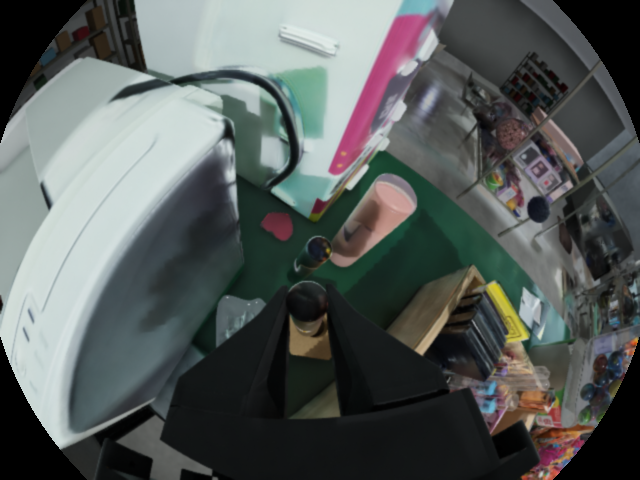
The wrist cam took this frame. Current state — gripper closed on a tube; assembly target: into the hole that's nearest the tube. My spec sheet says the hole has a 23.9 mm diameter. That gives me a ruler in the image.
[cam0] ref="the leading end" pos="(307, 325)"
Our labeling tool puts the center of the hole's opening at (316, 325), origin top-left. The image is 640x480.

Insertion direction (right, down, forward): [-0.21, 0.37, 0.91]
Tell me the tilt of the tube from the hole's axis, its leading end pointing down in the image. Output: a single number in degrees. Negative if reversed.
6
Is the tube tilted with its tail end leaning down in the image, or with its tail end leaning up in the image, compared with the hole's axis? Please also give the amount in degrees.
Up, 6°
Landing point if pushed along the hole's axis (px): (304, 325)
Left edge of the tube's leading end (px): (295, 325)
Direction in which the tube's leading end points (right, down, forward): [-0.05, 0.47, 0.88]
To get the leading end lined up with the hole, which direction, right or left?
Right
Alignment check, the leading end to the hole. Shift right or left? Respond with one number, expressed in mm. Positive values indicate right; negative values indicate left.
11.8
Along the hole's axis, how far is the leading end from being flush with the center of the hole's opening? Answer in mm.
Can't tell exactly from nearly end-on: roughly 10 to 33 mm. A side view would settle it.
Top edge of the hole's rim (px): (316, 313)
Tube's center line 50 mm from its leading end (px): (307, 316)
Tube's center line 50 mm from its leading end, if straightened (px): (319, 324)
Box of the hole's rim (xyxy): [303, 313, 328, 337]
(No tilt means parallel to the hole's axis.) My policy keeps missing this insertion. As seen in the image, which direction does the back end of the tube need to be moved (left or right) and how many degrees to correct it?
Right, 9 degrees
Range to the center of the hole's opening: 22.5 cm
